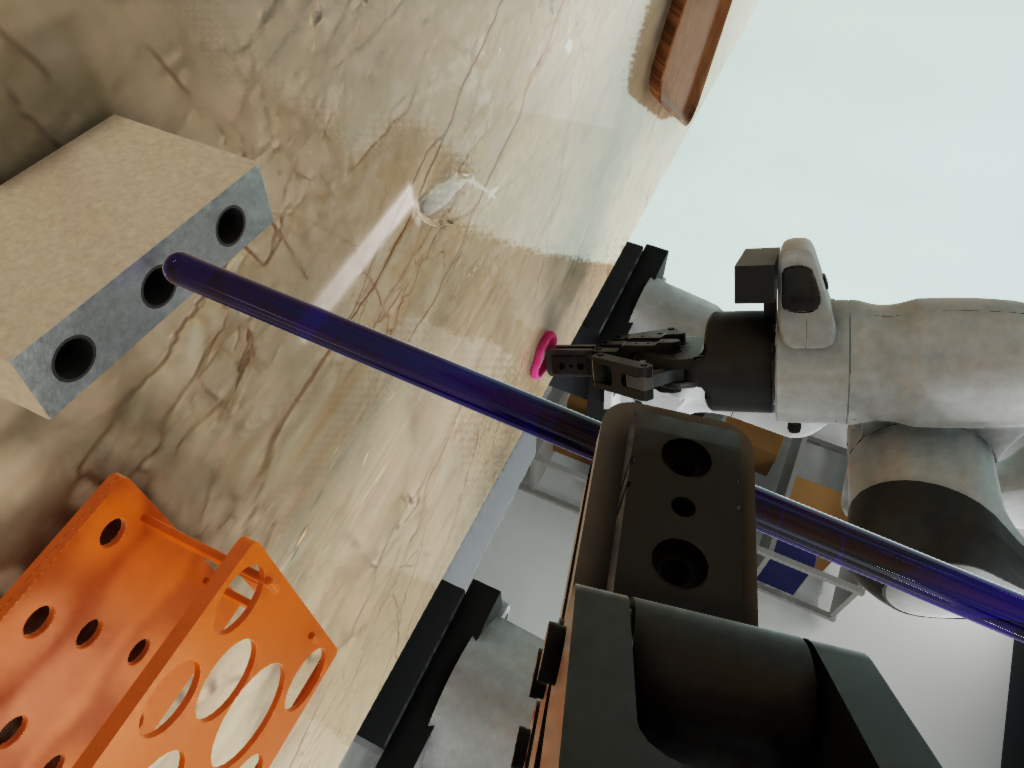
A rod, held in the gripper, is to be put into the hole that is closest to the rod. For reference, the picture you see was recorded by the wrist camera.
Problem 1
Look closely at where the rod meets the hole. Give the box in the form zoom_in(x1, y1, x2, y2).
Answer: zoom_in(120, 160, 290, 330)
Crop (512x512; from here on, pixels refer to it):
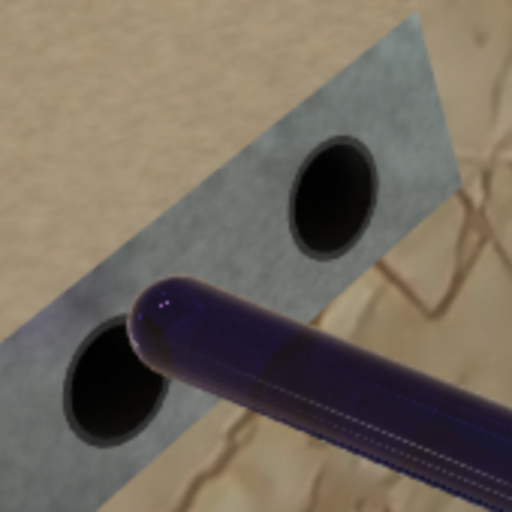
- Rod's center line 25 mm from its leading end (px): [475, 448]
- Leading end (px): [144, 311]
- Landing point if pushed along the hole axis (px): [116, 300]
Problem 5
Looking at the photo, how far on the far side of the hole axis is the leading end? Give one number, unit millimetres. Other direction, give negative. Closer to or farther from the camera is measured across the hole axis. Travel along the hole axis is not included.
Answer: -3
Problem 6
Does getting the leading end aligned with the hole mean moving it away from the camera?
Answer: Yes
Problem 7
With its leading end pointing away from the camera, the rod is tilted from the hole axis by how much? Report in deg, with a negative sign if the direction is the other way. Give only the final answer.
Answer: -1
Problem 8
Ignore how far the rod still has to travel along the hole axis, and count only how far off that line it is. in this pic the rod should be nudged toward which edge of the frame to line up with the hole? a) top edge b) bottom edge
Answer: b
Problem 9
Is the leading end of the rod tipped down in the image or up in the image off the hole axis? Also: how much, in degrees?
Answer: Up, 1°
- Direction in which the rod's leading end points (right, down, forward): [-0.90, -0.36, 0.25]
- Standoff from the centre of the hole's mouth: 2 mm
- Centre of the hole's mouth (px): [118, 381]
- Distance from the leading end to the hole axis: 5 mm
